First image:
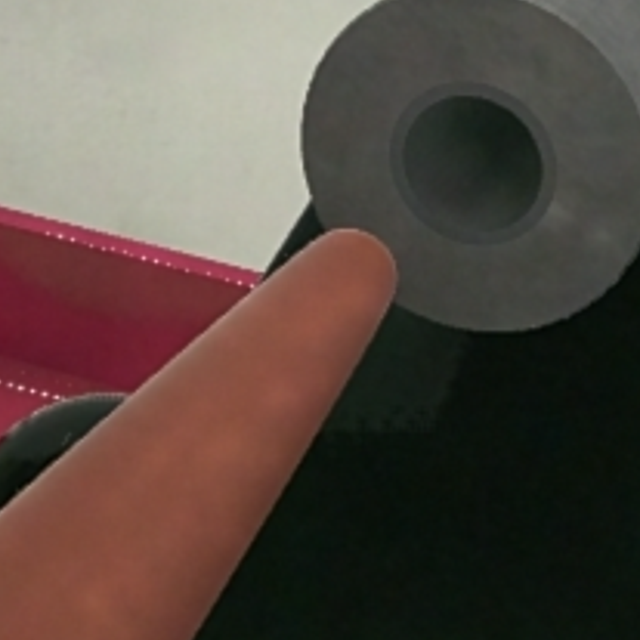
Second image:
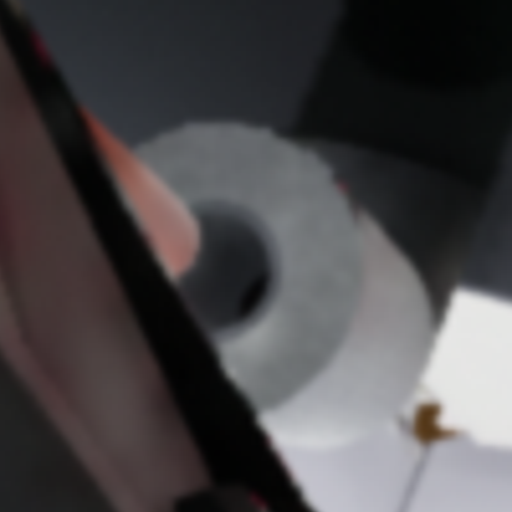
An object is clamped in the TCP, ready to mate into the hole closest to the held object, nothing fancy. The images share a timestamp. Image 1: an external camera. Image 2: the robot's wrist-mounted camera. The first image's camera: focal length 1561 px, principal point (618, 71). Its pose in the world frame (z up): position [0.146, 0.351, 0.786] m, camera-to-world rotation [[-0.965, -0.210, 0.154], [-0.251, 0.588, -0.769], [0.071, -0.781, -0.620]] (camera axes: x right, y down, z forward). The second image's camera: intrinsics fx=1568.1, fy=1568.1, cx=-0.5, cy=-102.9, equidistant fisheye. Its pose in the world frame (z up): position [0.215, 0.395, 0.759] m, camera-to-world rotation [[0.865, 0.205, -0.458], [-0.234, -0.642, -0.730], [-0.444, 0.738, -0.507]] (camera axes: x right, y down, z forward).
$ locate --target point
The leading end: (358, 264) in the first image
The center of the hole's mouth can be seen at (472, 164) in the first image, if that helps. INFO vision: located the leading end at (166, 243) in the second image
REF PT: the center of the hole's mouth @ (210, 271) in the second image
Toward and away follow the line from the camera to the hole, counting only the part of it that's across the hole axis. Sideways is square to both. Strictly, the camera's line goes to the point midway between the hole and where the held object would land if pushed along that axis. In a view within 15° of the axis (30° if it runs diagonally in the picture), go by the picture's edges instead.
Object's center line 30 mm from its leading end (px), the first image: (140, 523)
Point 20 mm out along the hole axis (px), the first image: (381, 271)
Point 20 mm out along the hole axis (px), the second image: (150, 236)
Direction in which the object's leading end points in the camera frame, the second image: [0.38, 0.37, 0.85]
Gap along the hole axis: 20.2 mm
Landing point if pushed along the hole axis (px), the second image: (225, 278)
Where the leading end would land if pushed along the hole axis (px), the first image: (453, 158)
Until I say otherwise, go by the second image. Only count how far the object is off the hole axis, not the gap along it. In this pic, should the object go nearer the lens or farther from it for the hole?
Farther
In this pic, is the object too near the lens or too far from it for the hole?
Too near
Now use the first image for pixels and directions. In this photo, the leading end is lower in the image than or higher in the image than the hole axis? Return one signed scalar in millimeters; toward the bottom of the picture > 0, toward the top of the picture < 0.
-0.4
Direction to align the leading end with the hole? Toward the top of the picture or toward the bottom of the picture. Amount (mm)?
Down, 0.4 mm
